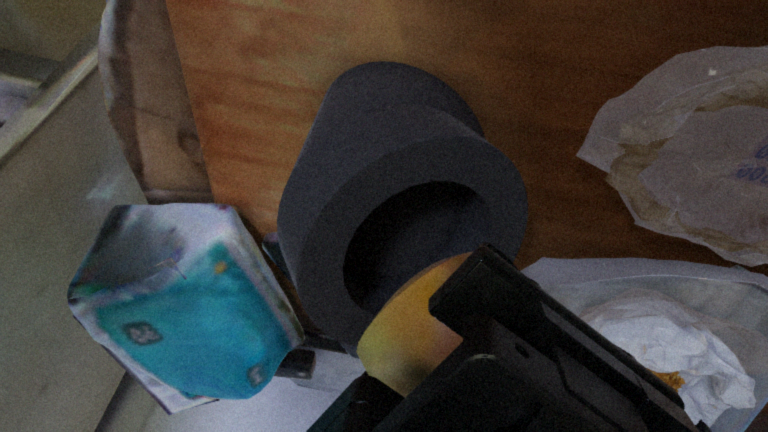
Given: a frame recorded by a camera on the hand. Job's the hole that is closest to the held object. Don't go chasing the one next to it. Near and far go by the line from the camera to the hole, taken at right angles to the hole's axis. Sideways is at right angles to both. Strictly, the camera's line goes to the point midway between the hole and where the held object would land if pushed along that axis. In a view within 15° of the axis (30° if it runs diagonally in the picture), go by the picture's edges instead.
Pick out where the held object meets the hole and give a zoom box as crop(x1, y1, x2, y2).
crop(240, 92, 580, 432)
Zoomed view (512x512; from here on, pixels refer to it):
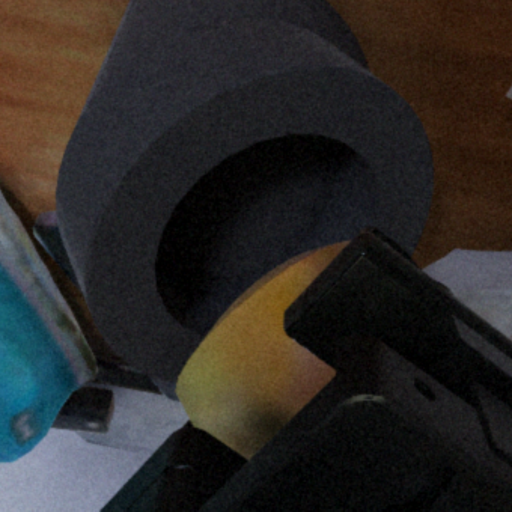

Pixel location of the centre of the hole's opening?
(273, 244)

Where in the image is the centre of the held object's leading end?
(265, 312)

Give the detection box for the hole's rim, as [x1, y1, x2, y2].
[154, 134, 380, 340]

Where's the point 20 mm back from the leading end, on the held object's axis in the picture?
(315, 370)

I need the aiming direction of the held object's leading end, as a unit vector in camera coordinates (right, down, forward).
[-0.60, -0.66, 0.46]

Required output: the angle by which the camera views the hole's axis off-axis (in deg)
45°

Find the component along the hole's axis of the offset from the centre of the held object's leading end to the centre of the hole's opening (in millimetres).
10.5 mm

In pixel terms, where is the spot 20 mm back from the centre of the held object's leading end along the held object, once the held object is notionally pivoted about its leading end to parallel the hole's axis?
(301, 364)

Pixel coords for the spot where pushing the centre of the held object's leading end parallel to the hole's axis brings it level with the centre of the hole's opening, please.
(249, 288)

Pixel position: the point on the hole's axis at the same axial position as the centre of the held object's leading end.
(290, 267)

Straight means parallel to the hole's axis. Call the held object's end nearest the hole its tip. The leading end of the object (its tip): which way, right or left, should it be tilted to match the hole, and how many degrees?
Right, 6°

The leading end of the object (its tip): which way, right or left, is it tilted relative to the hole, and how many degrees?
Left, 6°

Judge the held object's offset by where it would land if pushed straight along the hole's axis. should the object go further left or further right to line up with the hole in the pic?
further right

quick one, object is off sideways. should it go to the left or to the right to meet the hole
to the right

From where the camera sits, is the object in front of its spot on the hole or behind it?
behind

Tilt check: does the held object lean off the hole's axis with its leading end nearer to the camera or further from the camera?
nearer

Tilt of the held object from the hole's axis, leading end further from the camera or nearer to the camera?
nearer
